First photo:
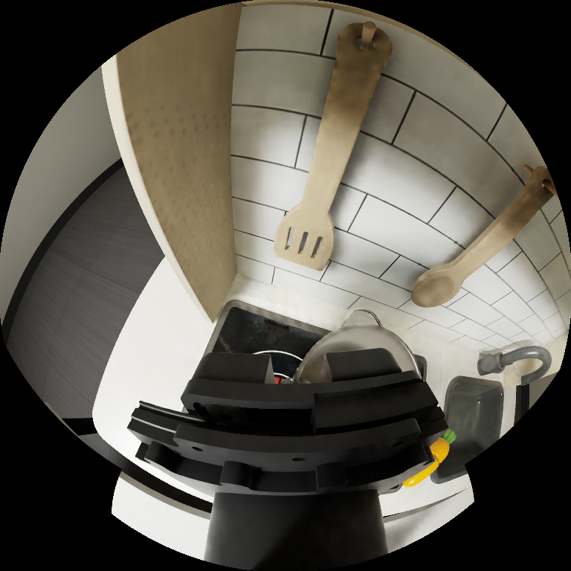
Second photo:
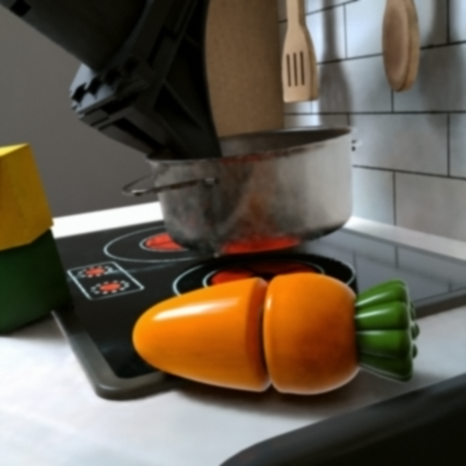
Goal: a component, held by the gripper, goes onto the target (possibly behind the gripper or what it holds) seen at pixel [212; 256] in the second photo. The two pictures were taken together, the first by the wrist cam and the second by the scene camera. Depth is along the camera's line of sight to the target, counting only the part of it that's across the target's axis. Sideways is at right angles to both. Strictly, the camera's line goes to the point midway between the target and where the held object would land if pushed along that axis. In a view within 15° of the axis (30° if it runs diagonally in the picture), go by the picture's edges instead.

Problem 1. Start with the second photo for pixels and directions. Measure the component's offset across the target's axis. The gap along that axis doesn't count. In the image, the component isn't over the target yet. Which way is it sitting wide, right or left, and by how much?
Right, 29.9 mm
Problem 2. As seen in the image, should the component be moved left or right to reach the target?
Left
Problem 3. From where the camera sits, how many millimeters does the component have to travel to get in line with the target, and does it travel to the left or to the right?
29.9 mm, to the left
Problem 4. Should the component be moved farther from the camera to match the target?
No
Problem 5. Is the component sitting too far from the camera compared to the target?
Yes
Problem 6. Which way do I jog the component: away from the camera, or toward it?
toward
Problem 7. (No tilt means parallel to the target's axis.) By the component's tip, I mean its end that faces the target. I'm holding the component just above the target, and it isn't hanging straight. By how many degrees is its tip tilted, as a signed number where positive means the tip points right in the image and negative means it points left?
2°
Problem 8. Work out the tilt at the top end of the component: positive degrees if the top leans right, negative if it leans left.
-2°
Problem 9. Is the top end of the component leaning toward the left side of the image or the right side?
Left side
